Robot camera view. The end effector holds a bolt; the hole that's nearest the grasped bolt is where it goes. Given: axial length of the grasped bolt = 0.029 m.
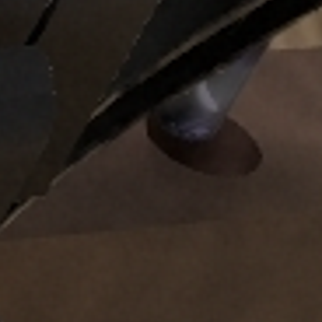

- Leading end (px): [182, 120]
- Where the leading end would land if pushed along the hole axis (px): [172, 143]
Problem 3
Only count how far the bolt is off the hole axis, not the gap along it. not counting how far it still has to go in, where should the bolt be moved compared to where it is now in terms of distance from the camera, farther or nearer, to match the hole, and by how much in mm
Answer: farther, 2.4 mm
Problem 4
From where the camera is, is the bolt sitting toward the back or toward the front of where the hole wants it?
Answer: front
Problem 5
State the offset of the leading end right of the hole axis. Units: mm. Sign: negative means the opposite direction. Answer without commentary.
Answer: -2.0
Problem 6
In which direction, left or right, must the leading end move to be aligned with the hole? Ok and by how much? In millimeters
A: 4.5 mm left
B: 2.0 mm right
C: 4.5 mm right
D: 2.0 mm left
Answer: B
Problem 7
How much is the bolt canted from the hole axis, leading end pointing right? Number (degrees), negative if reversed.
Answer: -7
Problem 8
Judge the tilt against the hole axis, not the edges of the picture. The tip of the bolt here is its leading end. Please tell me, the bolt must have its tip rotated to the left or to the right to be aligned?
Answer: To the right.
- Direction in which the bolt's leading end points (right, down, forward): [-0.44, 0.73, 0.52]
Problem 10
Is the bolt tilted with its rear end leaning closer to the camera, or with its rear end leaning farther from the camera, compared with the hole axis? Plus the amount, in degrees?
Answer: 6 degrees closer
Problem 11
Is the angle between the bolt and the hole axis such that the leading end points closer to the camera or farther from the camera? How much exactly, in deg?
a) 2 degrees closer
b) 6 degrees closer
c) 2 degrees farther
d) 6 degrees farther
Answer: d
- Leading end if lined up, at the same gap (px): [212, 115]
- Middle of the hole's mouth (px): [202, 139]
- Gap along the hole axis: 2.3 mm
